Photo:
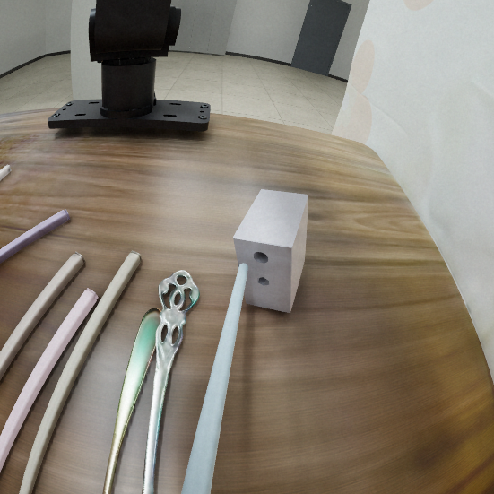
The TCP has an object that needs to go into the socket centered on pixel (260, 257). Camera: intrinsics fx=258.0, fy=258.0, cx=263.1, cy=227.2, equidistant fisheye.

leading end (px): (244, 265)
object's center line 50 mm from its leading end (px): (224, 353)
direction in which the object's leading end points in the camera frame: [0.06, -0.42, 0.91]
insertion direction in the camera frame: [0.29, -0.62, 0.72]
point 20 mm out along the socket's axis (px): (245, 291)
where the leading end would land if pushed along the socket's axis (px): (247, 258)
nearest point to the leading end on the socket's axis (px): (257, 264)

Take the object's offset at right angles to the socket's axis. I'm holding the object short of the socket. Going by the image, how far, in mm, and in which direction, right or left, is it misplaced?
5 mm, left

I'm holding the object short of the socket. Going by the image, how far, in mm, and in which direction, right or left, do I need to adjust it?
5 mm, right

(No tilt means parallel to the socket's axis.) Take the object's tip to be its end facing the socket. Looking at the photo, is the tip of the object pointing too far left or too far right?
It's pointing too far left.

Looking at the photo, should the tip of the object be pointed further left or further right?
It should be pointed further right.

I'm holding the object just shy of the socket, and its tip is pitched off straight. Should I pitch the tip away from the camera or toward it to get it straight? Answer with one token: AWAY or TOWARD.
TOWARD

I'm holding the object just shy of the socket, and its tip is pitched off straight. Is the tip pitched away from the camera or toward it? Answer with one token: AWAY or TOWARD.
AWAY

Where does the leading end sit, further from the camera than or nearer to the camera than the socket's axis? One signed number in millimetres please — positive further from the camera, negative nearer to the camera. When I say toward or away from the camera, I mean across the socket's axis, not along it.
5

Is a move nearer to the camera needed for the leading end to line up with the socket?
yes
